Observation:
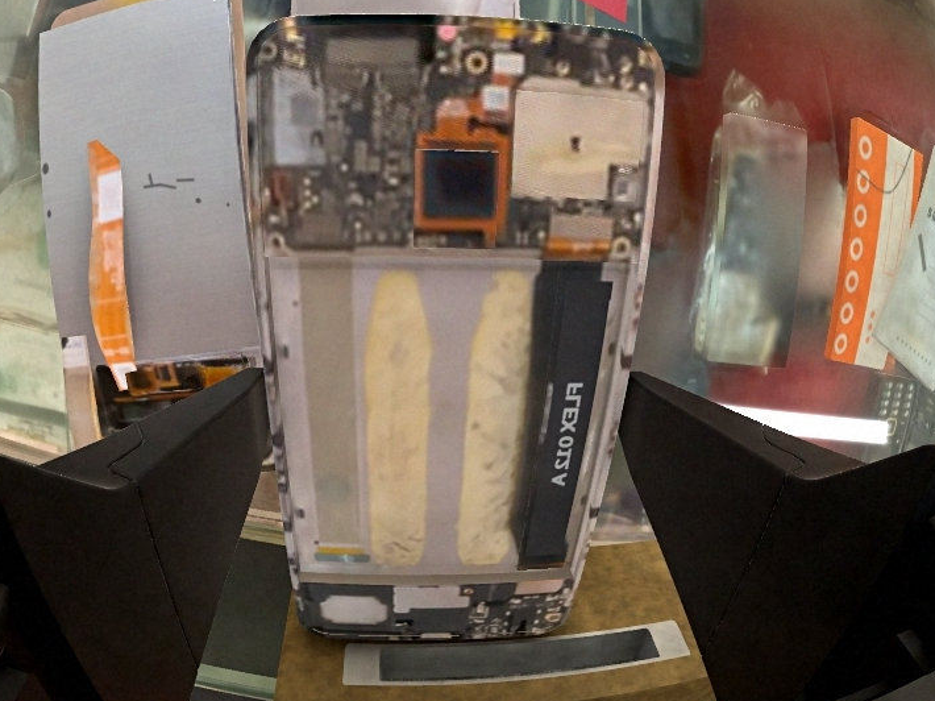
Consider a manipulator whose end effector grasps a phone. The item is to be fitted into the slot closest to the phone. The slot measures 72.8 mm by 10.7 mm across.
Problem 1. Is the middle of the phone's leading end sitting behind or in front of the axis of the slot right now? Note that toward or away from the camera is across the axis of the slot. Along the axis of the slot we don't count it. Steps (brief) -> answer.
Leading end at [432, 631], slot at [523, 658]
Gap along the axis ≈ 2.3 mm
Pushed straight in, it lands at [432, 636]
Its miss has a component of 10.3 px away from the viewer
Scale that way ≈ 2.98 px/mm
Offset = 10.3 / 2.98 = 3.5 mm
Answer: behind
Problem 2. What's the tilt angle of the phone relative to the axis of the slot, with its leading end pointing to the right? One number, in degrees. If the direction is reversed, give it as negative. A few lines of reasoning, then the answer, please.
Leading end at [432, 631]
50 mm back along its center line: [441, 486]
If it were straight, that would be at [442, 485]
The difference has a component of 1.3 px to the left
At about 4.8 px/mm, that's 1.3 / 4.8 = 0.3 mm
Its back end leans asin(0.3 / 50) = 0° that way
Answer: 0
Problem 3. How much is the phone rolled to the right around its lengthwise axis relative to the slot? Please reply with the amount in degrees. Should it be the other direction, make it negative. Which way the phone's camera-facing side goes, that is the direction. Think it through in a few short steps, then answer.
Across its leading end, its midline runs from [315, 629] to [548, 626]
Matched to the slot, that would run from [314, 630] to [548, 624]
So it's rolled about 1° to the left
Answer: -1
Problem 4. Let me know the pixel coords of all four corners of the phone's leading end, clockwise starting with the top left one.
[316, 620], [546, 617], [550, 634], [313, 637]
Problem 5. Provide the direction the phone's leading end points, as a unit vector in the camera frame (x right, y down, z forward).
[-0.02, 0.94, 0.34]
